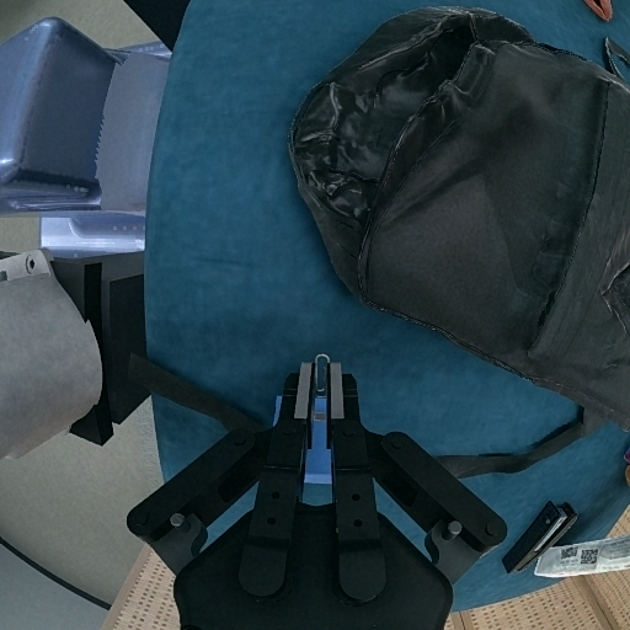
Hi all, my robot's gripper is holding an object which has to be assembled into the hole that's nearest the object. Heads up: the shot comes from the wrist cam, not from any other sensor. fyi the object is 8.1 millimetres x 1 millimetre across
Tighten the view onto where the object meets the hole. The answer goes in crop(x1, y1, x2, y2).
crop(240, 320, 370, 450)
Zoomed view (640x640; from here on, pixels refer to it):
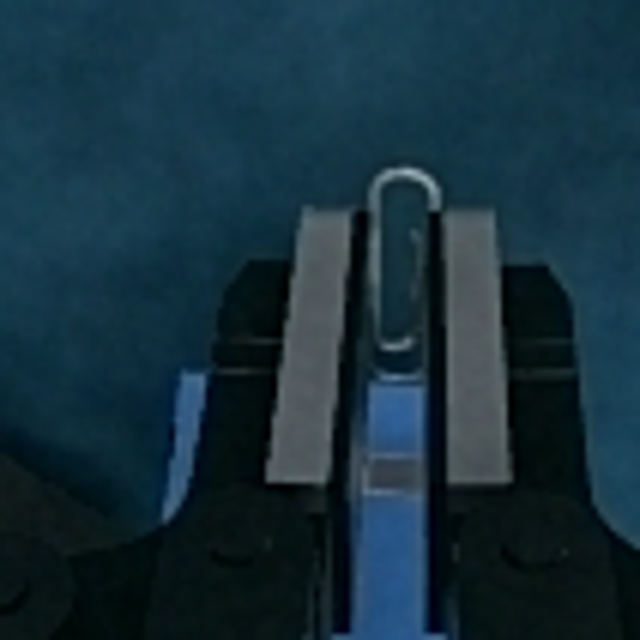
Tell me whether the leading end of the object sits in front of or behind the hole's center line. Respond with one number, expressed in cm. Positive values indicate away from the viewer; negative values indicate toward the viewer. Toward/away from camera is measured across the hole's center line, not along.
-0.19
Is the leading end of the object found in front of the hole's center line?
Yes
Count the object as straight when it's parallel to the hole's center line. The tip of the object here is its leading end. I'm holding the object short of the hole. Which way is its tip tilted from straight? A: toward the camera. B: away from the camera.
A
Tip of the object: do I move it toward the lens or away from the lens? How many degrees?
Away from the lens, 14°
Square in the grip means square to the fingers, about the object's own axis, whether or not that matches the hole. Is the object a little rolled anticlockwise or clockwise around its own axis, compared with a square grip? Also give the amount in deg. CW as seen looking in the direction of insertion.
0°
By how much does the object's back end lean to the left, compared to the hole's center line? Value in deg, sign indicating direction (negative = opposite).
2
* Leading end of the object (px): (398, 381)
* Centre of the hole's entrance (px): (410, 476)
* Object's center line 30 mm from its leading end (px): (400, 169)
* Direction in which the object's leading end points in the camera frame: [0.01, 0.85, 0.52]
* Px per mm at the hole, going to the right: 8.0
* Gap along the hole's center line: 2.81 cm
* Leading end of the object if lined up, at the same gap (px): (419, 367)
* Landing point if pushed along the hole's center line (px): (392, 488)
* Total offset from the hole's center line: 0.29 cm
